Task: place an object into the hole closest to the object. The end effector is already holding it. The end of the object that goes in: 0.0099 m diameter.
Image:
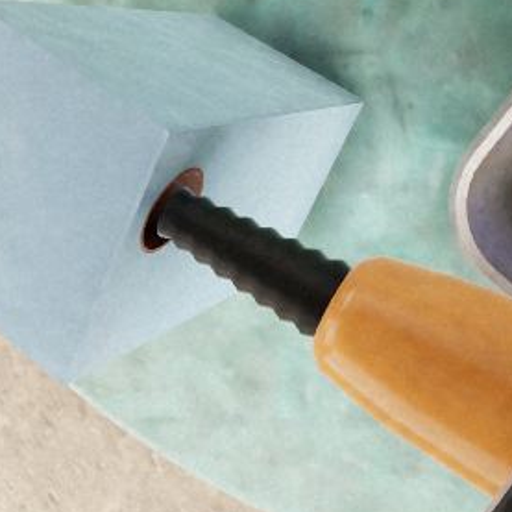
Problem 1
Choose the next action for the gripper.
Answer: Tilt the object's tail end 3° down in the image, pivoting on its leading end. Move the object 3.4 mm away from the camera. Then push it straight in.
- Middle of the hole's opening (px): (172, 210)
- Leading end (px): (170, 209)
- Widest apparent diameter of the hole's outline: 92 px
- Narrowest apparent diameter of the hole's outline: 35 px
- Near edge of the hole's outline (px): (157, 200)
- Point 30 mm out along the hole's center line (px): (374, 343)
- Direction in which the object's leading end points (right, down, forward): [-0.87, -0.45, 0.20]
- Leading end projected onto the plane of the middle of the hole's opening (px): (163, 205)
